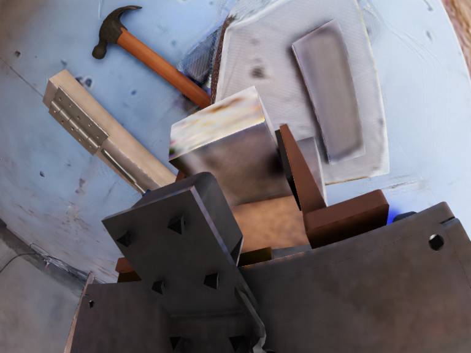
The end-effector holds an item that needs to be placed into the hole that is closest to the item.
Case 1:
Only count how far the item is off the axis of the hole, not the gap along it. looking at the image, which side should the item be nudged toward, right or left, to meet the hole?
right
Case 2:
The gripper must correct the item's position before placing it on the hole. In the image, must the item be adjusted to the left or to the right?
To the right
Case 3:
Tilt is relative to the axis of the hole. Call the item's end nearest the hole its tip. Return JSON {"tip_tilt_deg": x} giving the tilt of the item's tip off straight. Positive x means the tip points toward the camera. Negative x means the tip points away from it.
{"tip_tilt_deg": -18}
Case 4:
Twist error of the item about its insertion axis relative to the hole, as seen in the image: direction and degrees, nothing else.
counterclockwise 9°
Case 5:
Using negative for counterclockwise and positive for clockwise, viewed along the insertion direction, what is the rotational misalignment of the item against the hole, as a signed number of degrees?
-9°
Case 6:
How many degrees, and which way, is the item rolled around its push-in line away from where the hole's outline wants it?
9° counterclockwise.
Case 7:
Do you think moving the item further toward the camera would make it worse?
Yes
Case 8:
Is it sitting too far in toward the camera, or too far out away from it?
Too far in toward the camera
